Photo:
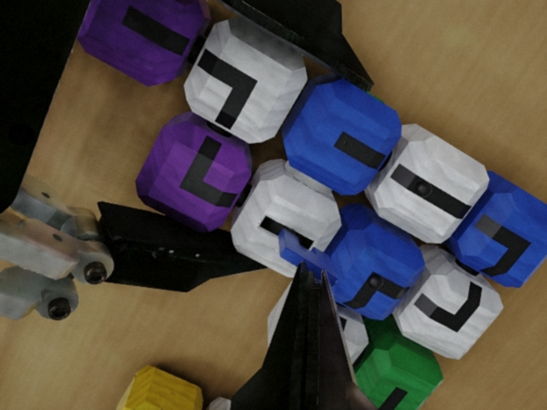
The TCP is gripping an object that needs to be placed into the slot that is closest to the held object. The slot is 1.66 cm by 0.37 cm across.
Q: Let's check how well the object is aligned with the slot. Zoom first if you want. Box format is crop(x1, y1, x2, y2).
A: crop(220, 170, 380, 330)
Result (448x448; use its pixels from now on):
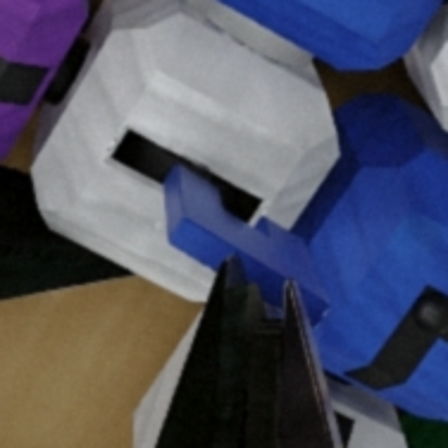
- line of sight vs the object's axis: 17 degrees
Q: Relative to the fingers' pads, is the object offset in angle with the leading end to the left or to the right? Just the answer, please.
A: left
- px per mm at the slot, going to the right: 9.3
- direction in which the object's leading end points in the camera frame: [-0.01, -0.20, 0.98]
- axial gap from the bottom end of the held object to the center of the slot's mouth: 1.1 mm
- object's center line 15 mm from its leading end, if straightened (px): (244, 270)
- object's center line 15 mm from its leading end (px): (242, 249)
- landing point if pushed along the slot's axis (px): (230, 201)
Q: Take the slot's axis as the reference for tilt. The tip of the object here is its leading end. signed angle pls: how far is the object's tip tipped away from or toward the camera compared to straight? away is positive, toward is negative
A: +8°
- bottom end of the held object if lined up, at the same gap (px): (187, 185)
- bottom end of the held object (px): (231, 205)
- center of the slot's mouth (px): (187, 180)
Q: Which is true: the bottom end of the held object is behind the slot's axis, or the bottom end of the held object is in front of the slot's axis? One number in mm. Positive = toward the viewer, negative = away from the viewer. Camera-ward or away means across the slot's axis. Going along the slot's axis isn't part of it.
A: -3.2
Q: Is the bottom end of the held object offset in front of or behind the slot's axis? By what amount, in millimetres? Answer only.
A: 3.2 mm behind
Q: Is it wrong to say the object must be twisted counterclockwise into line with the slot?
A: No
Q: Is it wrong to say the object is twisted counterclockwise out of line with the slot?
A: Yes
